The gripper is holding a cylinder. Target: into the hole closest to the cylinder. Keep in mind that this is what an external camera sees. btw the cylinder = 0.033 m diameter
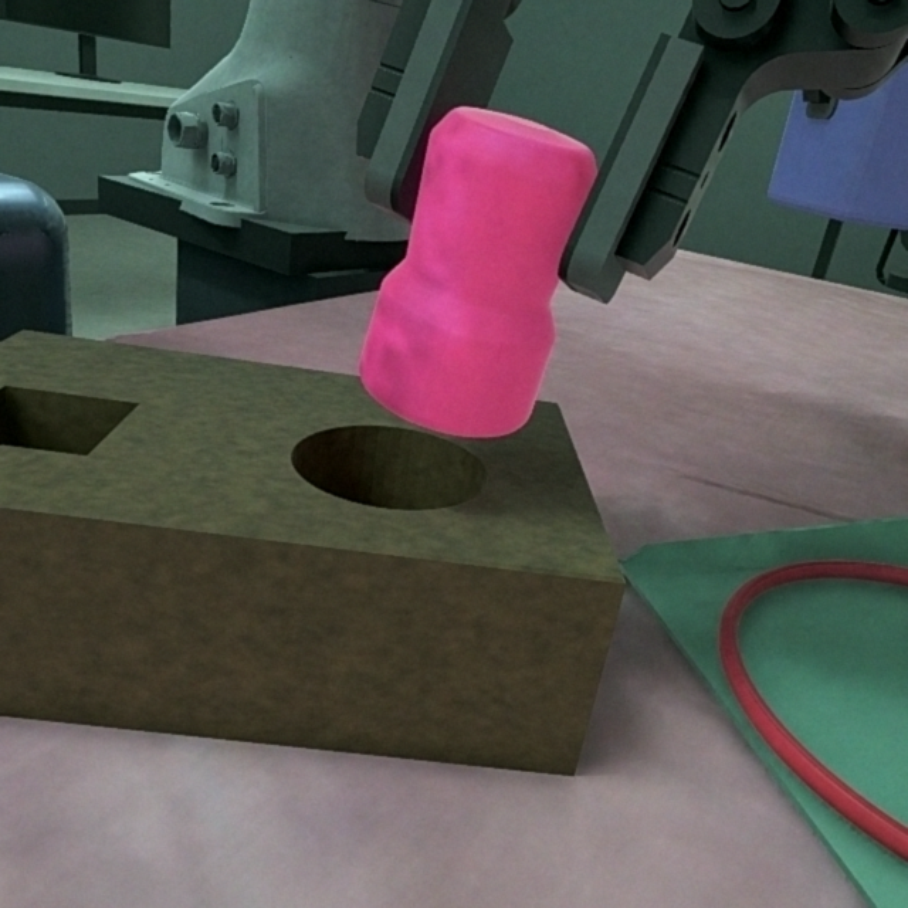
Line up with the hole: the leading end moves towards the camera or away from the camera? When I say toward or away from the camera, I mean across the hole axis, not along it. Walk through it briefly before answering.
Leading end at [443, 395], hole at [391, 463]
Gap along the axis ≈ 16.4 mm
Pushed straight in, it lands at [431, 474]
Its miss has a component of 5.6 px towards the camera
Scale that way ≈ 2.12 px/mm
Offset = 5.6 / 2.12 = 2.6 mm
Answer: away
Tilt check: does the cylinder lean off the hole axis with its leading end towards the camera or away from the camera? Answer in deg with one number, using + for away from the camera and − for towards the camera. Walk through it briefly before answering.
If it were straight, the cylinder would be seen about 71° from end-on
It's seen about 65° from end-on
Its rear end leans 71 - 65 = 6° towards the camera, so its leading end points away from the camera
Answer: 6
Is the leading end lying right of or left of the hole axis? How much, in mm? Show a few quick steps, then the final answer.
Leading end at [443, 395], hole at [391, 463]
Gap along the axis ≈ 16.4 mm
Pushed straight in, it lands at [431, 474]
Its miss has a component of 41.3 px right
Scale that way ≈ 5.11 px/mm
Offset = 41.3 / 5.11 = 8.1 mm
Answer: 8.1 mm right
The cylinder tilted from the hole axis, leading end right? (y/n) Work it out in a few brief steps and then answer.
Leading end at [443, 395]
30 mm back along its center line: [490, 241]
If it were straight, that would be at [467, 232]
The difference has a component of 22.8 px right
At about 5.85 px/mm, that's 22.8 / 5.85 = 3.9 mm
Its rear end leans asin(3.9 / 30) = 7° that way, so its leading end points left
Answer: no
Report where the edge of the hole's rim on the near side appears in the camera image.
[382, 508]
